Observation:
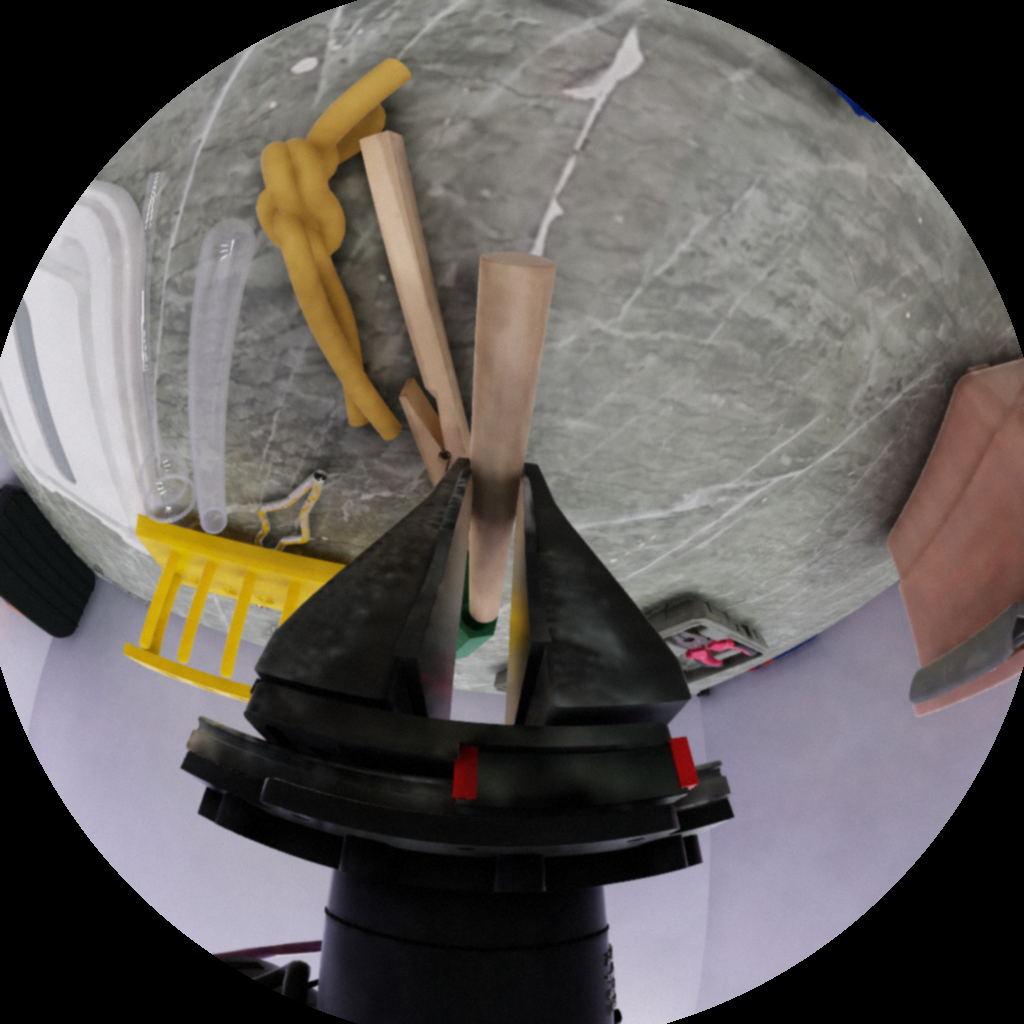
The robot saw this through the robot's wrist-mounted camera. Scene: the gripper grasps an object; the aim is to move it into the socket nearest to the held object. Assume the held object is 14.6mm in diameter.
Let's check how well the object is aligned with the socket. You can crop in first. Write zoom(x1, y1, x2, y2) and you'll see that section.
zoom(440, 510, 600, 670)
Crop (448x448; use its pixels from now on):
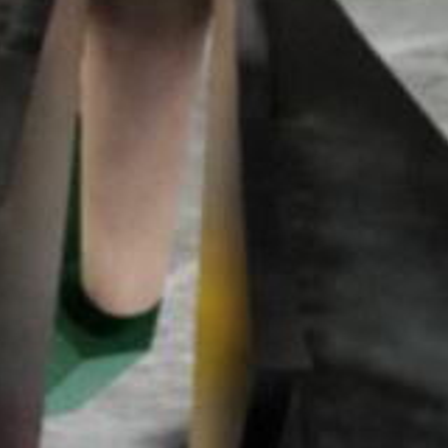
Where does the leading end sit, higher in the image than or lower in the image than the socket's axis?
higher
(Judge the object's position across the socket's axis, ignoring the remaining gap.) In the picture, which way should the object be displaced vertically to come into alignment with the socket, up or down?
Down
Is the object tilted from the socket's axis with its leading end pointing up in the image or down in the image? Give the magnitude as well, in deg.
0°
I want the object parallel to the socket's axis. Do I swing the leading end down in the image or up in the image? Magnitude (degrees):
0°
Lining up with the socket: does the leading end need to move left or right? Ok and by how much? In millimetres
left, 2.1 mm
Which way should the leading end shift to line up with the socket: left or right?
left
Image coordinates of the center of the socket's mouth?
(101, 297)
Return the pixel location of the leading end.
(124, 277)
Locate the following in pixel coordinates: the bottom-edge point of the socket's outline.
(99, 337)
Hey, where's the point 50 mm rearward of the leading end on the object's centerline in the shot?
(137, 120)
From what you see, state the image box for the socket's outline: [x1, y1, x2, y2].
[59, 256, 142, 338]
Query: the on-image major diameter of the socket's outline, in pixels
88 px
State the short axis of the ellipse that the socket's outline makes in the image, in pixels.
76 px
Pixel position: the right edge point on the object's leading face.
(166, 279)
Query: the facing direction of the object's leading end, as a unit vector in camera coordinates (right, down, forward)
[-0.10, 0.64, 0.77]
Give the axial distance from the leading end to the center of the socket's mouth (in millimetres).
5.4 mm
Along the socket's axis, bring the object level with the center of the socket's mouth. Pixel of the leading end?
(113, 288)
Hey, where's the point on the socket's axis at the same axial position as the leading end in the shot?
(112, 285)
